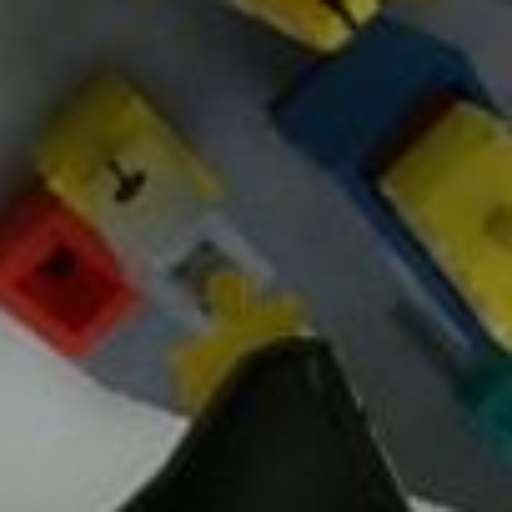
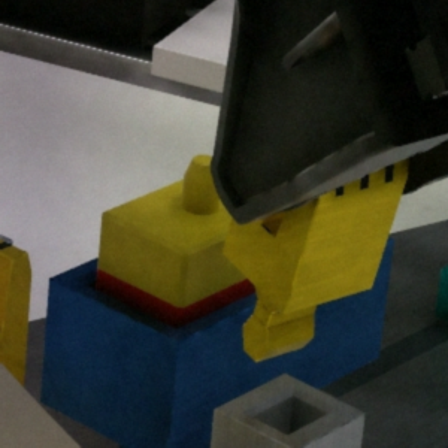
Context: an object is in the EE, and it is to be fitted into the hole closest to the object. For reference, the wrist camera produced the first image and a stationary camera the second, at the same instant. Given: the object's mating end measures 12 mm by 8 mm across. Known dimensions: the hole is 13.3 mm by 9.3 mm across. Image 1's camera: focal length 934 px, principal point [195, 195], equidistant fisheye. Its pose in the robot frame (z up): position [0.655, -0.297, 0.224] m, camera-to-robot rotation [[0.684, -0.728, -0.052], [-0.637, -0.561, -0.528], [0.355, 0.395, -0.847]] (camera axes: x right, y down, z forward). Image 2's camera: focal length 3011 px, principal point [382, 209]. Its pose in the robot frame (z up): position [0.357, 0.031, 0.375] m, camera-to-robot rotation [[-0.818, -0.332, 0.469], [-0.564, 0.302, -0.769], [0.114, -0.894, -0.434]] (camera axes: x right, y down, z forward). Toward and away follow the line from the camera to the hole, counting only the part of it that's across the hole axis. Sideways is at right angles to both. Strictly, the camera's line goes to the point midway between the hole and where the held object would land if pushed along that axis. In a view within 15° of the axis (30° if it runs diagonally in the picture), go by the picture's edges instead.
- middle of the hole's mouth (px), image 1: [209, 279]
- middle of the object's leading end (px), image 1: [233, 293]
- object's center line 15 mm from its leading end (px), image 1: [252, 348]
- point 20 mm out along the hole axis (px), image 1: [251, 333]
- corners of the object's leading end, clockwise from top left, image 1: [205, 277], [232, 263], [261, 308], [234, 322]
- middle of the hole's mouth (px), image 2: [290, 410]
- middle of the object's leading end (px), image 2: [273, 349]
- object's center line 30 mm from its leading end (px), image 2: [309, 227]
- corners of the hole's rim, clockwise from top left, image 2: [246, 412], [293, 388], [333, 408], [287, 433]
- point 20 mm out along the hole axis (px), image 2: [300, 321]
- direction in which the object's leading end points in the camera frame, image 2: [-0.25, 0.79, 0.56]
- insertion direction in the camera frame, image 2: [-0.11, 0.89, 0.43]
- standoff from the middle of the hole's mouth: 14.4 mm
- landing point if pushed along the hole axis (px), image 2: [265, 413]
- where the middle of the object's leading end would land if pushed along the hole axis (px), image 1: [204, 256]

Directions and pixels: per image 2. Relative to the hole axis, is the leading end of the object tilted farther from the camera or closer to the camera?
farther

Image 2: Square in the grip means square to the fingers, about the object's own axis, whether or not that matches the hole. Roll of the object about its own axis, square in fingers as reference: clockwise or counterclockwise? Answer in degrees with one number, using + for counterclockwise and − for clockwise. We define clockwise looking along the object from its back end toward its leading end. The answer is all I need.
0

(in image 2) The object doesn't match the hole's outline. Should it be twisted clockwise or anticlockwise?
anticlockwise

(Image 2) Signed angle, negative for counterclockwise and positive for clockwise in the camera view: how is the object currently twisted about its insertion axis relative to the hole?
11°

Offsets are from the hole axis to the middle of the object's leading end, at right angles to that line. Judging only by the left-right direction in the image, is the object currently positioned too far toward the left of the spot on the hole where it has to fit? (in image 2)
Yes

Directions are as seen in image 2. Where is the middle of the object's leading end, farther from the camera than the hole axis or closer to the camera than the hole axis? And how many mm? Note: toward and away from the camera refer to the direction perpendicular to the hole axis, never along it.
closer, 2.2 mm

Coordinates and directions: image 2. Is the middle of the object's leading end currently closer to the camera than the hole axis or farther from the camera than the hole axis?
closer

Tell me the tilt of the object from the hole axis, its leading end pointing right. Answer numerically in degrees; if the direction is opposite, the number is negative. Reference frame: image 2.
-8

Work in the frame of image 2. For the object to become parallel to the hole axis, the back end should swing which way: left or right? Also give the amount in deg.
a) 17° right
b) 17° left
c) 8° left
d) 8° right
c
